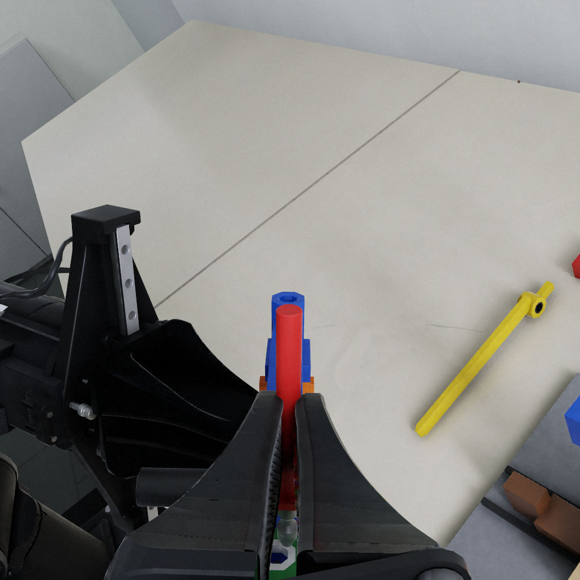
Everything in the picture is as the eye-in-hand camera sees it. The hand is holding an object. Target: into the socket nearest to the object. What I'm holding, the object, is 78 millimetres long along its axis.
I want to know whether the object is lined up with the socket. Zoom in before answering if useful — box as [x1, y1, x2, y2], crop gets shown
[180, 430, 330, 580]
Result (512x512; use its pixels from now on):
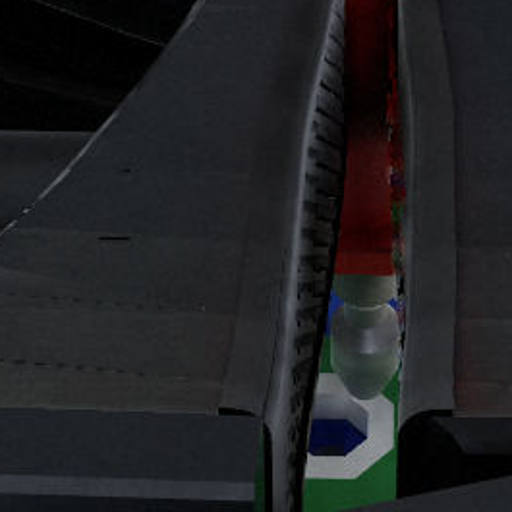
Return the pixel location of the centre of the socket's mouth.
(329, 425)
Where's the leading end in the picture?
(364, 387)
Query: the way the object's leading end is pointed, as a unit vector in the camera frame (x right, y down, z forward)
[-0.01, 0.90, 0.43]
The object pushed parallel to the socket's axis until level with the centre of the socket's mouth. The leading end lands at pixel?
(364, 410)
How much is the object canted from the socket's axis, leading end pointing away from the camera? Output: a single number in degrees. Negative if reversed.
0
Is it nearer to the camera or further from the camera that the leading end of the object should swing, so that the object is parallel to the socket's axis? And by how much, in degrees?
0 deg
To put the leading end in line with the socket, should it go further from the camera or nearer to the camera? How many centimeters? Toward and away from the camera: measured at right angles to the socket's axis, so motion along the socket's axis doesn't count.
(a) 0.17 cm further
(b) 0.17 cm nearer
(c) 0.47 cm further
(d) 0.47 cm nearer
b
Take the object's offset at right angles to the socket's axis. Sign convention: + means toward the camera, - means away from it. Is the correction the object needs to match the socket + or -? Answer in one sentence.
The correction is +.
